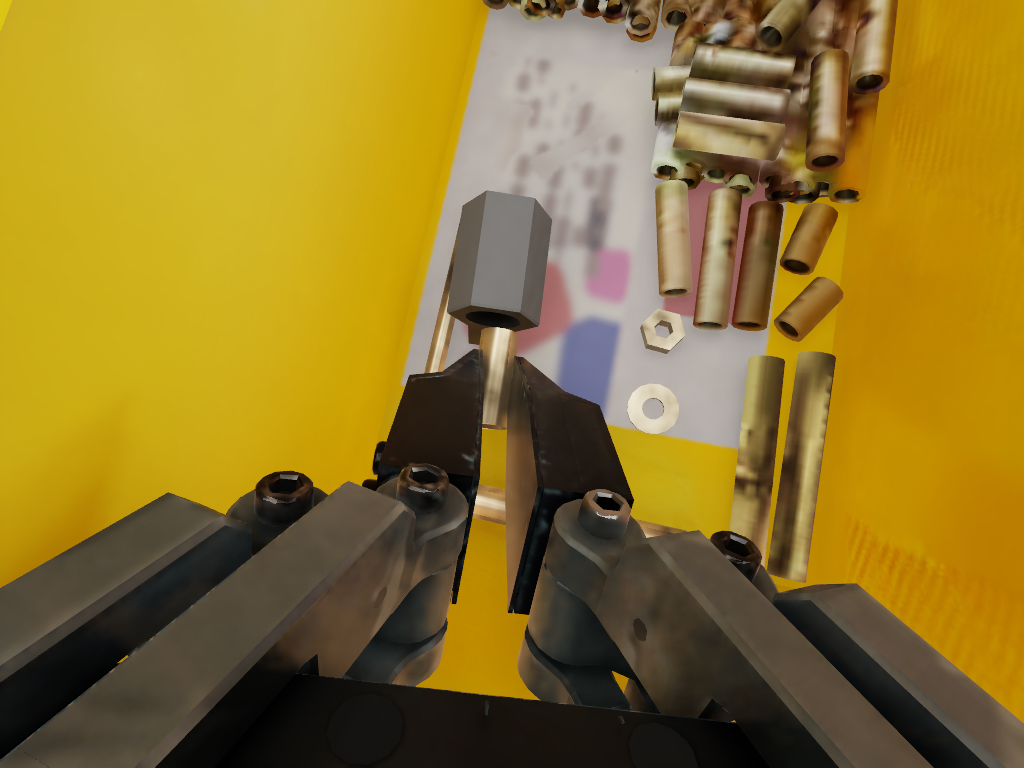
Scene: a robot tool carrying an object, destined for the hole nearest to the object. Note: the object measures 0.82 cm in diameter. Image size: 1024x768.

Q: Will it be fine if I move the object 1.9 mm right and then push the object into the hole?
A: No. That move goes the wrong way. Tilt the object's tail end 4 degrees away from the camera, pivoting on its leading end. Shift the object 1.9 mm left. Then guide it straight in.

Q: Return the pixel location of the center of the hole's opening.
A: [493, 319]

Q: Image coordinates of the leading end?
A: [499, 333]

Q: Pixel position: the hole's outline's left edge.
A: [465, 316]

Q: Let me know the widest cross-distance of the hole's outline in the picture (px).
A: 56 px

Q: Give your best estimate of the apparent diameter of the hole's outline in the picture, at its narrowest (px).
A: 15 px

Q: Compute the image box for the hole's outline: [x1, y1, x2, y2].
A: [465, 311, 520, 327]

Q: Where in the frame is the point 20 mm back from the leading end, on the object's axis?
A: [487, 423]

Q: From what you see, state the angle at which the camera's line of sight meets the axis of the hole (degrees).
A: 75 degrees

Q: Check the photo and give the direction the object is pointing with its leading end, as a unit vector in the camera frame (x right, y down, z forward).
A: [0.12, -0.97, 0.23]

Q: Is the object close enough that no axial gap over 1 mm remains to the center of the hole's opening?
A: no

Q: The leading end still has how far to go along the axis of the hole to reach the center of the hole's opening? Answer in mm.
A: 3.0 mm

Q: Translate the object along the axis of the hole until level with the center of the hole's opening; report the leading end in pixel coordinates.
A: [501, 320]
